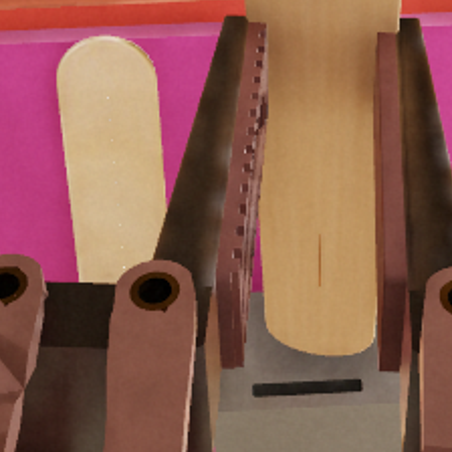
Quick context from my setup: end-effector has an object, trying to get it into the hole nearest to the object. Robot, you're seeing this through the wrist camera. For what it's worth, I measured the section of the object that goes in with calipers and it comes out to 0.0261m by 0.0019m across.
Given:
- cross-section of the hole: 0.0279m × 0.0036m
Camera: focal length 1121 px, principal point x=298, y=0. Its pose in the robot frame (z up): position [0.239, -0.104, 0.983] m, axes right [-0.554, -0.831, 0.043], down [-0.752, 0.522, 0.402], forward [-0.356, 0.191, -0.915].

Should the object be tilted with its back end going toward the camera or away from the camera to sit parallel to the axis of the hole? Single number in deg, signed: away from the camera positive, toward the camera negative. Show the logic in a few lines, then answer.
If it were straight, the object would be seen about 31° from end-on
It's seen about 26° from end-on
Its back end leans 31 - 26 = 5° toward the camera, so its leading end points away from the camera
=> 5

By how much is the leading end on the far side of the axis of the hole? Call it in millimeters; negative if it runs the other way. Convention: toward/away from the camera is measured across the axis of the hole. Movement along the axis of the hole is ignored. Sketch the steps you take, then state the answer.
Leading end at x=319, y=352, hole at x=307, y=388
Gap along the axis ≈ 13.9 mm
Pushed straight in, it lands at x=319, y=381
Its miss has a component of 6.5 px away from the camera
Scale that way ≈ 3.66 px/mm
Offset = 6.5 / 3.66 = 1.8 mm
=> 1.8

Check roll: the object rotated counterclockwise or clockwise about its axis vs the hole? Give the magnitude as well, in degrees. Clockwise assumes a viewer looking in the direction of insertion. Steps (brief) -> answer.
Across its leading end, its midline runs from x=294, y=348 to x=344, y=355
Matched to the hole, that would run from x=294, y=353 to x=344, y=350
So it's rolled about 12° clockwise
=> clockwise, 12°

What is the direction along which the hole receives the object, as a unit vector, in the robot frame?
[-0.80, 0.51, -0.31]

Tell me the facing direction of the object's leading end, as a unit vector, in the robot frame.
[-0.78, 0.50, -0.38]

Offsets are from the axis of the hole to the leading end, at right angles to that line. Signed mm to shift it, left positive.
3.0 mm

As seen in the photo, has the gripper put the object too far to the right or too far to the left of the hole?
It has put it too far to the right.

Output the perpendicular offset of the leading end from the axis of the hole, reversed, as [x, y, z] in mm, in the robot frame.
[1.2, 2.9, 1.5]

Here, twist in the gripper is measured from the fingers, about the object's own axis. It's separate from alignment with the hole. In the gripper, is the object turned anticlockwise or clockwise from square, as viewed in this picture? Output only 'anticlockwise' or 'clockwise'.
clockwise

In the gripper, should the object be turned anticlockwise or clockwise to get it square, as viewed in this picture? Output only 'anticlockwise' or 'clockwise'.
anticlockwise

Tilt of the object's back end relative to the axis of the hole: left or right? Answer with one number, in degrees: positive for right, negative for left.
0

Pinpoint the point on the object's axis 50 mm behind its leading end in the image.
x=321, y=242

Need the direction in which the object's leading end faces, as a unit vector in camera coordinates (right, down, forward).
[0.00, 0.69, 0.72]

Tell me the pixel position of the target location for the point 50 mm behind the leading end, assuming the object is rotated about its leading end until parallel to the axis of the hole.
x=320, y=227

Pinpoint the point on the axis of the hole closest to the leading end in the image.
x=307, y=358
